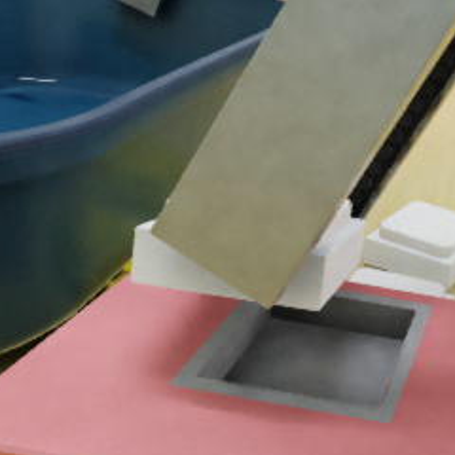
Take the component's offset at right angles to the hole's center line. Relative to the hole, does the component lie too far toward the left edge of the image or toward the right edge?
It lies too far toward the left edge.
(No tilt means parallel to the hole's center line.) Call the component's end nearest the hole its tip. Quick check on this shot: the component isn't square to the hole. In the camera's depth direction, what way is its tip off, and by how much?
Toward the camera, 12.8°
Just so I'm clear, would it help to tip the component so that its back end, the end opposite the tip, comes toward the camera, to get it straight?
Yes
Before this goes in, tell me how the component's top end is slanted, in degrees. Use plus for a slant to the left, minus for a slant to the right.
-4.2°
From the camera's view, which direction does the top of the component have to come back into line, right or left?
Left
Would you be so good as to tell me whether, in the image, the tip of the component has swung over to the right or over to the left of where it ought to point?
It has swung 4.2° over to the left.
